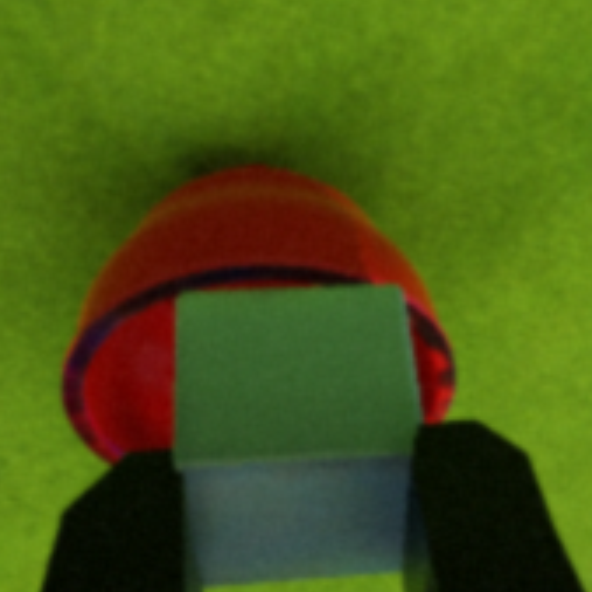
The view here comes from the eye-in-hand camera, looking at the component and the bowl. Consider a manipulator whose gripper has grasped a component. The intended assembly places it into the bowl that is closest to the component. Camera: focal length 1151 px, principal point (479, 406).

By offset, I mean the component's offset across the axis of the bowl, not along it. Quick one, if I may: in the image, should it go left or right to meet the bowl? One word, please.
left
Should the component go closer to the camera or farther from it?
Farther
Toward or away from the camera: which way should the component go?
Away from the camera
